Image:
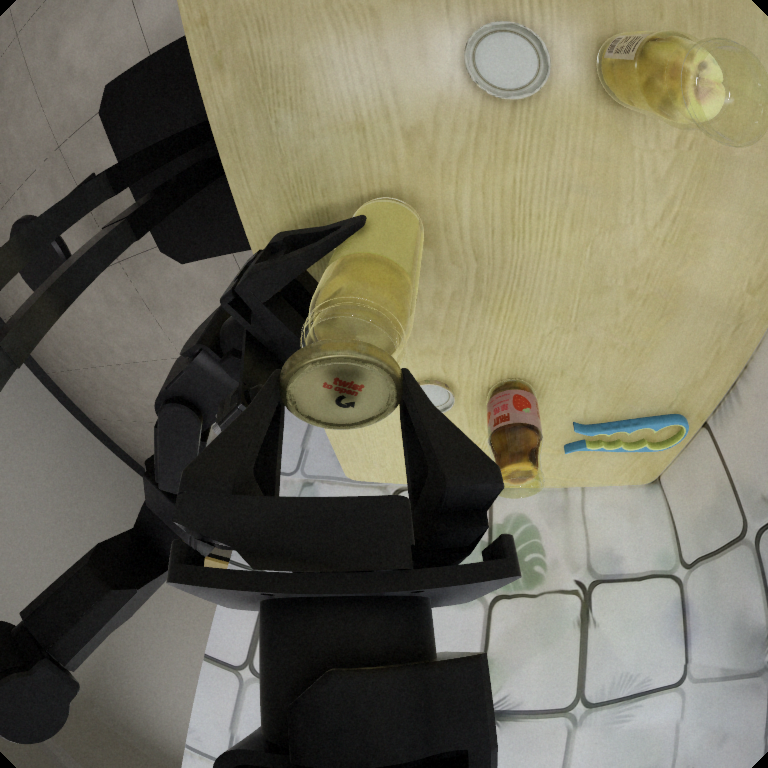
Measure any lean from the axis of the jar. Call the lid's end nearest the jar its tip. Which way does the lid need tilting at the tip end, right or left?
Right
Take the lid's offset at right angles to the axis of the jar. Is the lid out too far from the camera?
Yes
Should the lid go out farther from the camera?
No
